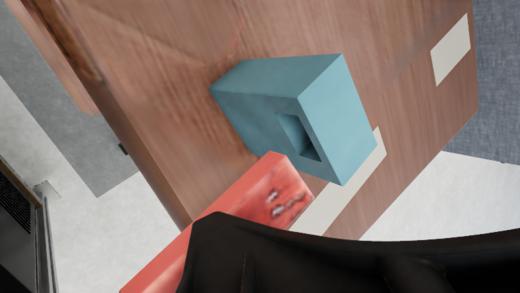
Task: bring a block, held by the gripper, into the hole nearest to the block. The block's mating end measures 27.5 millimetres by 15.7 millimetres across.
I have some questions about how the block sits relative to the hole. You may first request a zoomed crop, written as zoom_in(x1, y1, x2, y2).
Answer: zoom_in(200, 80, 390, 270)
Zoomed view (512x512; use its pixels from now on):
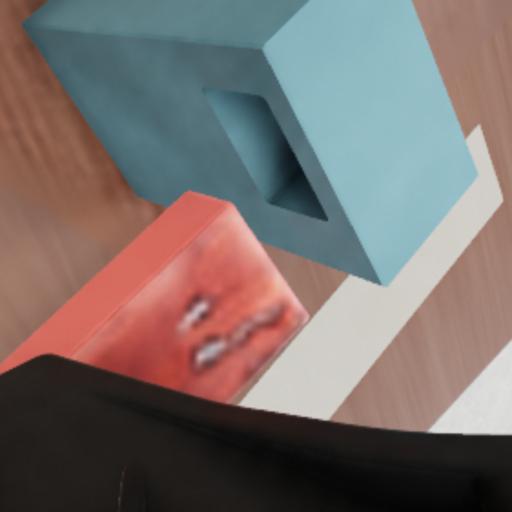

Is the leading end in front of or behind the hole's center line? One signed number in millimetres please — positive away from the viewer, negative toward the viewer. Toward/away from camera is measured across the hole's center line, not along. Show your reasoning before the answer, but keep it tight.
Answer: Leading end at (251, 251), hole at (265, 154)
Gap along the axis ≈ 13.2 mm
Pushed straight in, it lands at (298, 200)
Its miss has a component of 11.2 px away from the viewer
Scale that way ≈ 2.4 px/mm
Offset = 11.2 / 2.4 = 4.7 mm
So: 4.7

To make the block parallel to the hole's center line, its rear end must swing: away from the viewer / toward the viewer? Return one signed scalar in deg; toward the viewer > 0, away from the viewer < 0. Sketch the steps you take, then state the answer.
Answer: If it were straight, the block would be seen about 70° from end-on
It's seen about 73° from end-on
Its rear end leans 73 - 70 = 3° away from the viewer, so its leading end points toward the viewer
So: 3

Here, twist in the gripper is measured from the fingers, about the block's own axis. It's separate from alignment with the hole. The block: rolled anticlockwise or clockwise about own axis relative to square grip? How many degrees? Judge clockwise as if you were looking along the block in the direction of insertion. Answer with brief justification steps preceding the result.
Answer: Across its leading end, its midline runs from (210, 192) to (289, 306)
Square in the fingers, that would run from (218, 195) to (280, 301)
So it's rolled about 11° anticlockwise
So: 11° anticlockwise

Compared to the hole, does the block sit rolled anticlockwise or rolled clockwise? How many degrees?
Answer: 8° anticlockwise

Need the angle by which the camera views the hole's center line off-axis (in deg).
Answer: 65

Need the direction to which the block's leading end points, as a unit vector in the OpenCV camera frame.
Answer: [0.71, -0.65, 0.27]

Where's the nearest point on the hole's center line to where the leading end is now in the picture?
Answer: (216, 206)
